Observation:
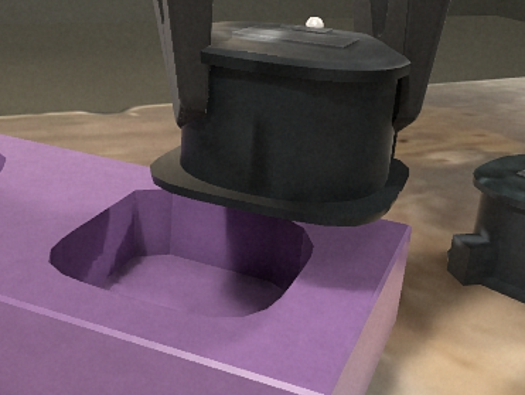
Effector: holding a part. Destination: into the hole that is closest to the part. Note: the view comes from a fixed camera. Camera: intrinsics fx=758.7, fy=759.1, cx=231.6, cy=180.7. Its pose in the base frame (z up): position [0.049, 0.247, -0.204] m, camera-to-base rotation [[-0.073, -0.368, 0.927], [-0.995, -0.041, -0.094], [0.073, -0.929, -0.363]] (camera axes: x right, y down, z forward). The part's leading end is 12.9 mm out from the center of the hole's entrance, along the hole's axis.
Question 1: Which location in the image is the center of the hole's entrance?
(191, 243)
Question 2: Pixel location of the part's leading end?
(286, 173)
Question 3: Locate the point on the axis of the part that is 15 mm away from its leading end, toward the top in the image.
(295, 78)
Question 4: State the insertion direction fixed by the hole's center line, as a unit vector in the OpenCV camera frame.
[-0.07, 0.93, 0.36]
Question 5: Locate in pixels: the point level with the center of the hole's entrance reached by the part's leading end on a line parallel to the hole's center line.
(278, 247)
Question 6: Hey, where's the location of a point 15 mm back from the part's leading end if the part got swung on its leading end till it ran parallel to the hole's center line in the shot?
(296, 79)
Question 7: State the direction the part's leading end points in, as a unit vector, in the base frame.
[-0.04, 0.00, -1.00]
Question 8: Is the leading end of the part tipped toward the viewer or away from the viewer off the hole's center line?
Toward
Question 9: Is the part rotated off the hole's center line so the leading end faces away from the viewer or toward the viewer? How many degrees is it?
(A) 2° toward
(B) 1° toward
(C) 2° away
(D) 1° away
A
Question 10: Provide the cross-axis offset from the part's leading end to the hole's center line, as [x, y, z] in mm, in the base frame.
[0.3, 14.1, 0.0]
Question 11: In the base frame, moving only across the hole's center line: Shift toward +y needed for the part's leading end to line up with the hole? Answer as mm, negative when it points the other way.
14.1
